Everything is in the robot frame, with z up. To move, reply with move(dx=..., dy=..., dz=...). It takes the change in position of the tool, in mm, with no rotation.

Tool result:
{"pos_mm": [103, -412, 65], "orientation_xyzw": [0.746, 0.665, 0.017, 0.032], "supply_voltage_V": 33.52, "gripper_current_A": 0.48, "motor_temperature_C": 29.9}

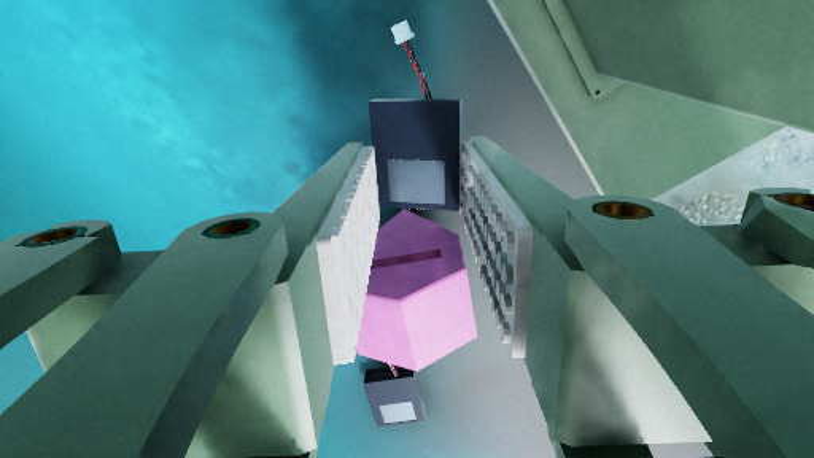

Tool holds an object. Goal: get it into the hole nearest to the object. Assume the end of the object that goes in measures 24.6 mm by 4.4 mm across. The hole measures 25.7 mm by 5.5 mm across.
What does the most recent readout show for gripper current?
0.48 A
